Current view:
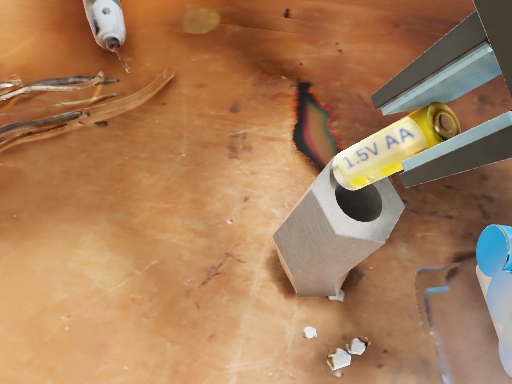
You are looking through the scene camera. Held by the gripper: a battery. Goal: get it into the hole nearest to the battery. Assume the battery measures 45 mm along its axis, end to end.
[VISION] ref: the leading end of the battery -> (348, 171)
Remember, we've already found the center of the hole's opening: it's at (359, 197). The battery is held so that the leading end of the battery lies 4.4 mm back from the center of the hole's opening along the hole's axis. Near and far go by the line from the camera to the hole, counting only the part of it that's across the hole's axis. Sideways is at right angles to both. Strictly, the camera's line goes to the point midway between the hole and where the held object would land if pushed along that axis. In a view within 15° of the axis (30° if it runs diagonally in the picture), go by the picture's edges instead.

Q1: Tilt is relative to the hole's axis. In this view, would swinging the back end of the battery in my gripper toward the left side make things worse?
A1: No

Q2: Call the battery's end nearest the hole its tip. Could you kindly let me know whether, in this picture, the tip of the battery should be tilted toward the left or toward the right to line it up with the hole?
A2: The tip should be tilted toward the right.

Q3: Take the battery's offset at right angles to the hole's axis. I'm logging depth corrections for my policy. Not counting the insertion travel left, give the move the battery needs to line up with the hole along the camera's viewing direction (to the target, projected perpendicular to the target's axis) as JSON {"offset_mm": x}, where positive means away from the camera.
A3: {"offset_mm": -1.6}

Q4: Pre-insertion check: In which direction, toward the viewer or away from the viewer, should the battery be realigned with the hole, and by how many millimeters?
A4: Toward the viewer, 1.6 mm
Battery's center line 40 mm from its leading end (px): (433, 128)
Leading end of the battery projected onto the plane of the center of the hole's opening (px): (342, 177)
